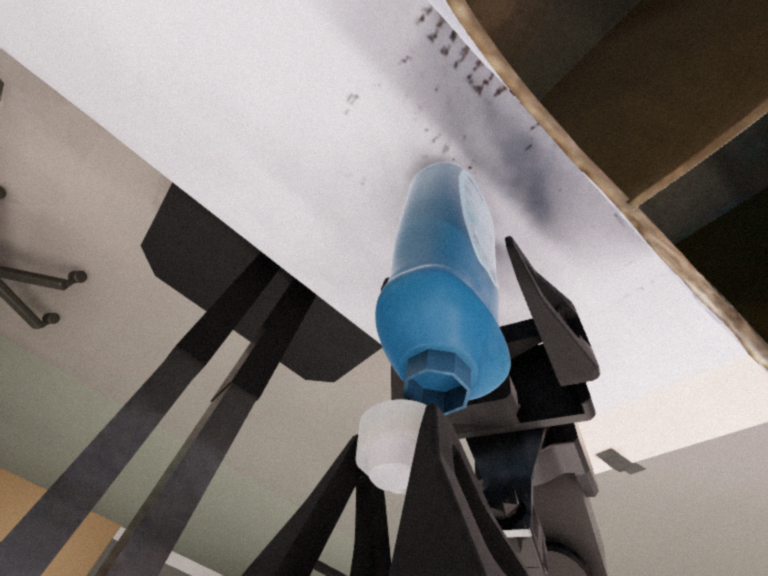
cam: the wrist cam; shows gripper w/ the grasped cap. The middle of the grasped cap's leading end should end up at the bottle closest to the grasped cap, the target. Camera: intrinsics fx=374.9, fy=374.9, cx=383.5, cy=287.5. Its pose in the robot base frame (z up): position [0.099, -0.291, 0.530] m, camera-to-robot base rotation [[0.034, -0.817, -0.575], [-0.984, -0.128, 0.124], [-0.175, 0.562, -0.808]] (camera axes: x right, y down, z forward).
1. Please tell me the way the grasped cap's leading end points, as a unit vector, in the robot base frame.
[-0.01, 0.16, -0.99]
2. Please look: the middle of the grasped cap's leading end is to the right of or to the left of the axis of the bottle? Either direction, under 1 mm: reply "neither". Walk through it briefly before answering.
Leading end at (400, 426), bottle at (435, 393)
Gap along the axis ≈ 8.6 mm
Pushed straight on, it lands at (403, 408)
Its miss has a component of 30.0 px to the left
Scale that way ≈ 2.58 px/mm
Offset = 30.0 / 2.58 = 11.6 mm
Final answer: Left
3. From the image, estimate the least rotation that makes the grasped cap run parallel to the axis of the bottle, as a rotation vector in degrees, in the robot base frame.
[-9, -1, 0]
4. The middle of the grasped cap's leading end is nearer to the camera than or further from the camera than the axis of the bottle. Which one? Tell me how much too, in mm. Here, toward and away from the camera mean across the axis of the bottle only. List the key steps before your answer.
Leading end at (400, 426), bottle at (435, 393)
Gap along the axis ≈ 8.6 mm
Pushed straight on, it lands at (403, 408)
Its miss has a component of 19.8 px further from the camera
Scale that way ≈ 1.66 px/mm
Offset = 19.8 / 1.66 = 11.9 mm
Final answer: Further, 11.9 mm
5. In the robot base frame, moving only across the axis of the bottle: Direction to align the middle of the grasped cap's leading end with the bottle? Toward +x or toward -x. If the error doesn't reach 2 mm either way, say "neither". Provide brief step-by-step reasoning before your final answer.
Move to the right ≈ 11.7 mm, along [0.01, -1.00, 0.00]
Move further from the camera ≈ -11.9 mm, along [-1.00, -0.01, 0.00]
x: 11.7 × 0.01 + -11.9 × -1.0 = 12.0 mm
Final answer: +x
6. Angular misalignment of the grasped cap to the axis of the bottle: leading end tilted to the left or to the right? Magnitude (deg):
Left, 9°
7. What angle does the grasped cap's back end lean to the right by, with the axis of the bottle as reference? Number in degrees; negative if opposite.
9
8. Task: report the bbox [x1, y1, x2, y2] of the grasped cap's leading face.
[359, 399, 441, 450]
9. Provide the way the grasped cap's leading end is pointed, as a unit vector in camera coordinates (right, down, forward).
[0.01, -0.56, 0.83]
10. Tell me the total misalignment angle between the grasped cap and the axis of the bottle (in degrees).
9°
